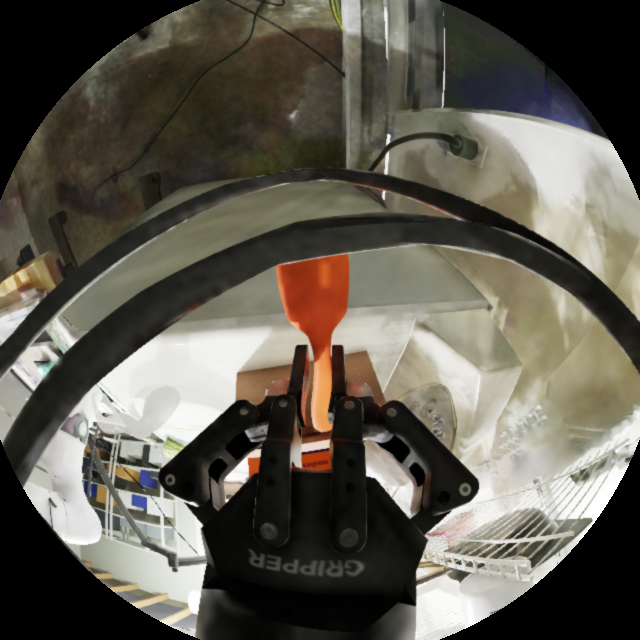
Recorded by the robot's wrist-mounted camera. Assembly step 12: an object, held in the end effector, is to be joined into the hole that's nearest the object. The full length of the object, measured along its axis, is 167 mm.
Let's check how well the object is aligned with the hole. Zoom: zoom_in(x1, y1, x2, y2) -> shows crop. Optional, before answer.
zoom_in(270, 360, 380, 470)
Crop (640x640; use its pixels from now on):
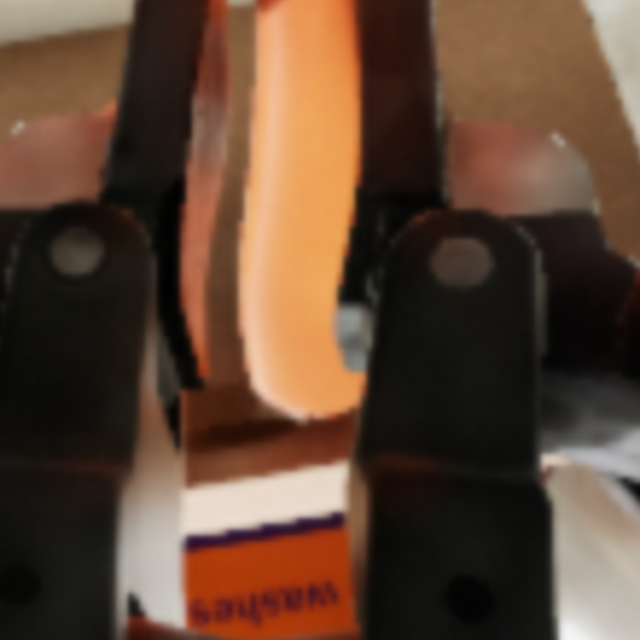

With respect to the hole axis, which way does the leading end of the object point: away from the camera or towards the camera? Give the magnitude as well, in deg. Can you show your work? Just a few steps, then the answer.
If it were straight, the object would be seen about 19° from end-on
It's seen about 29° from end-on
Its tail end leans 29 - 19 = 10° away from the camera, so its leading end points towards the camera
Final answer: towards, 10°

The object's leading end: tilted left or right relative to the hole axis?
left

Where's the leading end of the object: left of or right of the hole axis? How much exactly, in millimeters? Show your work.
Leading end at (327, 398), hole at (225, 416)
Gap along the axis ≈ 2.7 mm
Pushed straight in, it lands at (328, 403)
Its miss has a component of 103.7 px right
Scale that way ≈ 6.37 px/mm
Offset = 103.7 / 6.37 = 16.3 mm
Final answer: right, 16.3 mm
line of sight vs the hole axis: 19°
